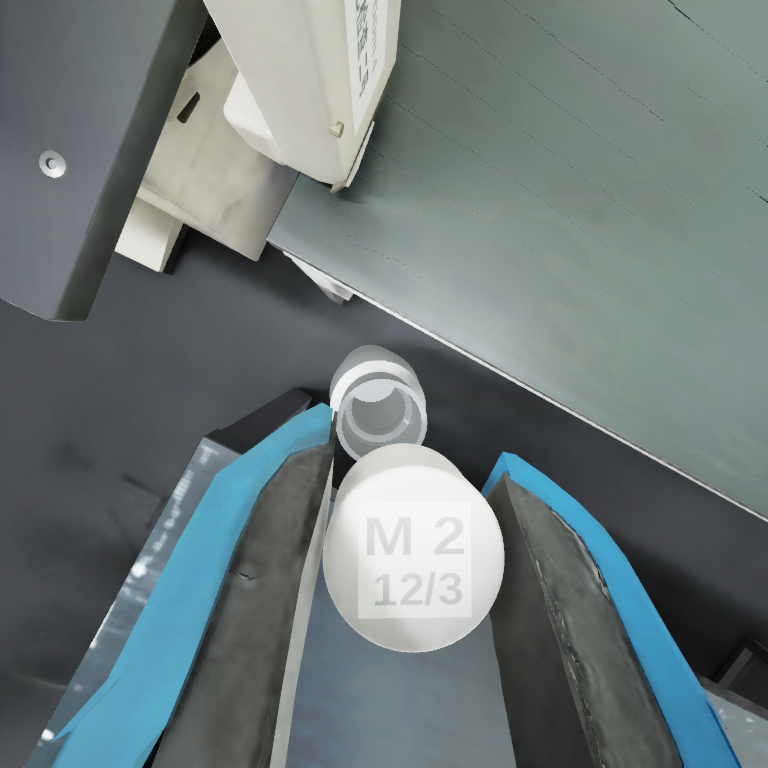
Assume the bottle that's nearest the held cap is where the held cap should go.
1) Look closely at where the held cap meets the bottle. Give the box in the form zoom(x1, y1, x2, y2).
zoom(130, 250, 520, 640)
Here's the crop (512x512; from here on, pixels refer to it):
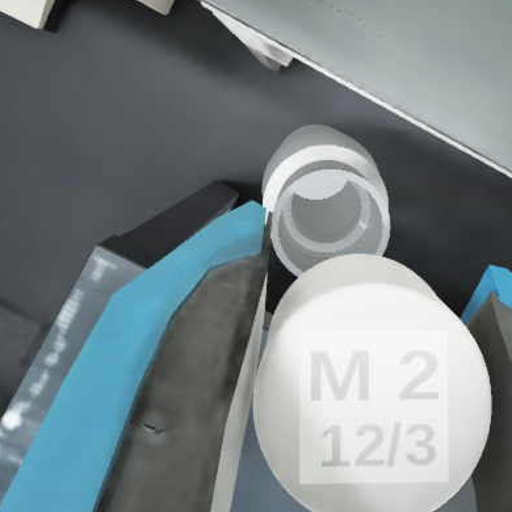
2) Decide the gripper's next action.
Tilt the held cap's rear end 12 degrees away from the camera, pivoting on its leading end. Shift the held cap 19.5 mm toward the camera. Then slide it straight on.
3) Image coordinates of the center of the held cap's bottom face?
(359, 345)
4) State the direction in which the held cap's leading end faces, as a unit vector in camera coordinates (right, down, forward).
[-0.03, 0.05, 1.00]
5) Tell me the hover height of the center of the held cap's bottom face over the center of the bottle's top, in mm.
30.2 mm
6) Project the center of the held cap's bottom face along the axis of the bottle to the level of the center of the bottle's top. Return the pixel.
(346, 289)
